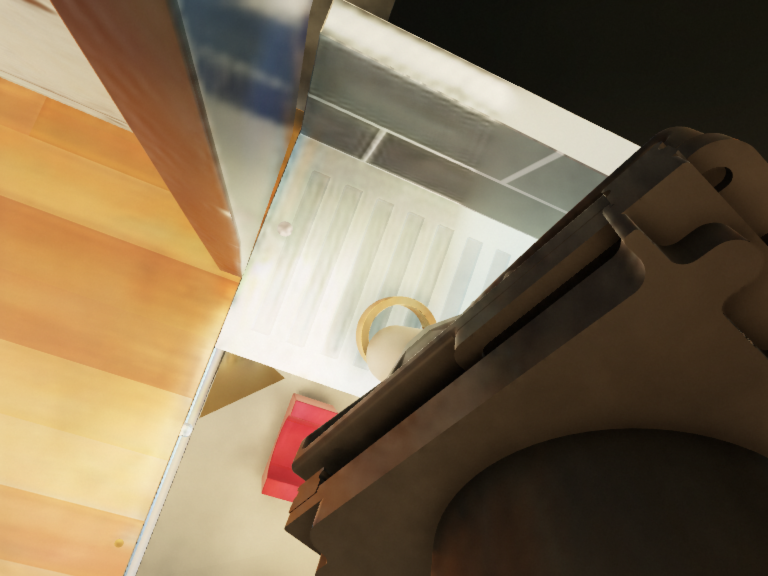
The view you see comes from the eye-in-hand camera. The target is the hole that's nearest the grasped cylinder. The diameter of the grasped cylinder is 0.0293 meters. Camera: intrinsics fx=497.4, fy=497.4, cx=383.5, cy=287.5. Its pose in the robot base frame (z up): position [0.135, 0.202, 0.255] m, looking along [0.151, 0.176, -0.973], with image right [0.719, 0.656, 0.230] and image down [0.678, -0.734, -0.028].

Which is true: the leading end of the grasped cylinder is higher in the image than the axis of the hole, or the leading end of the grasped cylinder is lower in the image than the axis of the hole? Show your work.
Leading end at (394, 354), hole at (400, 337)
Gap along the axis ≈ 1.4 mm
Pushed straight in, it lands at (394, 354)
Its miss has a component of 18.8 px toward the bottom of the picture
Scale that way ≈ 2.02 px/mm
Offset = 18.8 / 2.02 = 9.3 mm
Answer: Lower

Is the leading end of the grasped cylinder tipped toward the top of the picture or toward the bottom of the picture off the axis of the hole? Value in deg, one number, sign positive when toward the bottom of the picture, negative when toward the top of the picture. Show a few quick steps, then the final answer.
Leading end at (394, 354)
10 mm back along its center line: (400, 357)
If it were straight, that would be at (400, 357)
The difference has a component of 0.2 px toward the top of the picture
At about 2.12 px/mm, that's 0.2 / 2.12 = 0.1 mm
Its back end leans asin(0.1 / 10) = 1° that way, so its leading end points toward the bottom of the picture
Answer: +1

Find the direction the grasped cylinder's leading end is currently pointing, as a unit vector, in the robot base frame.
[-0.02, -0.02, -1.00]

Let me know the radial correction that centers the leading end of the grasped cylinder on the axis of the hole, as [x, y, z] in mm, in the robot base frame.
[-3.3, 8.7, 0.0]

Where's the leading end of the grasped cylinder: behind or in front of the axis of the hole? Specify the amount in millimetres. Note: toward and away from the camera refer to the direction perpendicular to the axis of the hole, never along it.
0.5 mm in front

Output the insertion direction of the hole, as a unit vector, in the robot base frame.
[0.00, 0.00, -1.00]

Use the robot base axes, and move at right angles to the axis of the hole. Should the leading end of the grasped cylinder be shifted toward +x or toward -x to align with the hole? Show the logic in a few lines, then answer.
Move toward the bottom of the picture ≈ -9.3 mm, along [0.40, -0.92, 0.00]
Move away from the viewer ≈ 0.5 mm, along [0.92, 0.40, 0.00]
x: -9.3 × 0.4 + 0.5 × 0.92 = -3.3 mm
Answer: -x
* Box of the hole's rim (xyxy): [368, 304, 431, 369]
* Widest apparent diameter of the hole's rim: 65 px
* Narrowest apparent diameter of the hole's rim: 62 px
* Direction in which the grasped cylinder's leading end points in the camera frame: [-0.26, 0.03, 0.97]
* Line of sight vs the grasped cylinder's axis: 17 deg
